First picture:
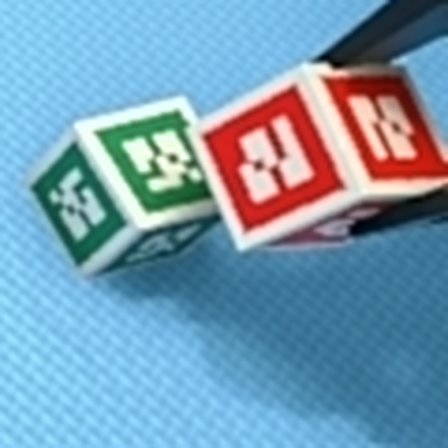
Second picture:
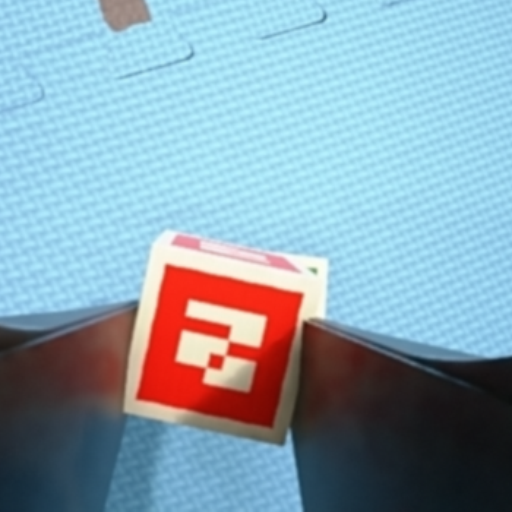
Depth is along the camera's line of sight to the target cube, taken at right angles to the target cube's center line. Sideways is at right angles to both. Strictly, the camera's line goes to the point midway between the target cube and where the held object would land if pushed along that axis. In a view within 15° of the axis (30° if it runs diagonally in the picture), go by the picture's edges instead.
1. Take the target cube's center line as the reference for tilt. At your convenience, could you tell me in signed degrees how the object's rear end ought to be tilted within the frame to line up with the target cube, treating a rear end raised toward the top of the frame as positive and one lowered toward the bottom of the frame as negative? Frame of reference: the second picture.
+13°
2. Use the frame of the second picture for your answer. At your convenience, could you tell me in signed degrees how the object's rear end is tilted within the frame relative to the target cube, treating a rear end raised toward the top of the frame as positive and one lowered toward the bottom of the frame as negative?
-13°
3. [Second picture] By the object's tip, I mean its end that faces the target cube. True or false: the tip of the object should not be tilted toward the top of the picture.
True
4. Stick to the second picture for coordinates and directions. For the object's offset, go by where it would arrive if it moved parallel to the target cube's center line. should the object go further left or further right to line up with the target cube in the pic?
further right
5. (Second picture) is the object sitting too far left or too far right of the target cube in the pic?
too far left
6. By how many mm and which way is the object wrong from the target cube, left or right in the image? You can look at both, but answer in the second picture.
20 mm left
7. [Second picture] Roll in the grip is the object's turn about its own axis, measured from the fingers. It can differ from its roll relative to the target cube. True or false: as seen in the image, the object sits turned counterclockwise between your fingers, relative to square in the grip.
False
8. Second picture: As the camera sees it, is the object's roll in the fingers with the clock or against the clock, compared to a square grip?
with the clock
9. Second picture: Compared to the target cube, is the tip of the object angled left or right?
Right.
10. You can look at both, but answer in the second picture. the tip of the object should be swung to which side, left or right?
left
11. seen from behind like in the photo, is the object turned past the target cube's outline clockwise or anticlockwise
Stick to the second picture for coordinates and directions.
clockwise
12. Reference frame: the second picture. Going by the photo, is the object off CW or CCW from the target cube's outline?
It's off 6° CW.
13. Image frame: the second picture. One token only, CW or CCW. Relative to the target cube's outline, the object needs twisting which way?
CCW
